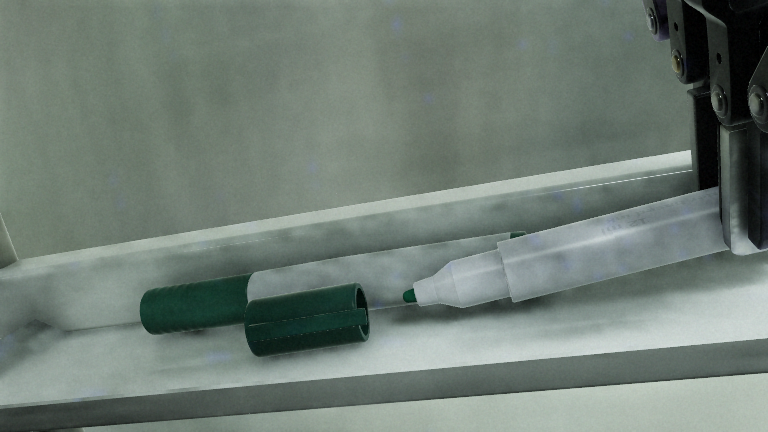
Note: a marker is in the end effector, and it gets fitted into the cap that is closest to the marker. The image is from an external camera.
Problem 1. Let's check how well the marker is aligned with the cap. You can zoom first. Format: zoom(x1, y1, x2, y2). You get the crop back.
zoom(350, 210, 520, 380)
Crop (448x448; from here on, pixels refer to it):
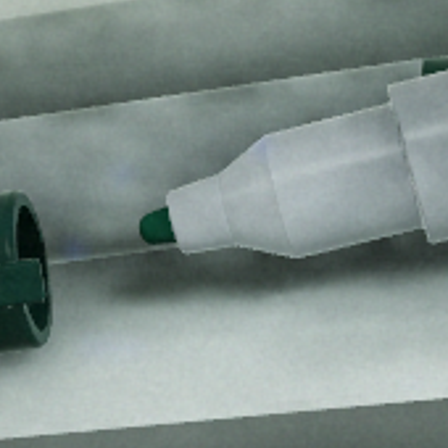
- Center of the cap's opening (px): x=33, y=267
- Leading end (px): x=140, y=231
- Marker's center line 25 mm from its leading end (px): x=362, y=176
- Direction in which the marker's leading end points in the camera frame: [-0.95, 0.26, 0.15]
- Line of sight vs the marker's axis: 81 degrees
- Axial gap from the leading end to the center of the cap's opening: 12 mm
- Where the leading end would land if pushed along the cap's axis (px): x=32, y=249
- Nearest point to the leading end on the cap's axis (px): x=141, y=250

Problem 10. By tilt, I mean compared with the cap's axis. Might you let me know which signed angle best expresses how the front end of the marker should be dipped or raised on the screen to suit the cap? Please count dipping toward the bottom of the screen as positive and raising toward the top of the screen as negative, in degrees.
-5°

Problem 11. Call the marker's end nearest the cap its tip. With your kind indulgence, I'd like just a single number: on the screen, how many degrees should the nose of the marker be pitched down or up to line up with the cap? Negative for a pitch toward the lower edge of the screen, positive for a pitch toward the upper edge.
+5°

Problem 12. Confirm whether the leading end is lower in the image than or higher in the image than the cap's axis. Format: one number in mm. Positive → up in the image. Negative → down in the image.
2

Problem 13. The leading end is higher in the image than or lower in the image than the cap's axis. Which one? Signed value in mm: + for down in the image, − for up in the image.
-2
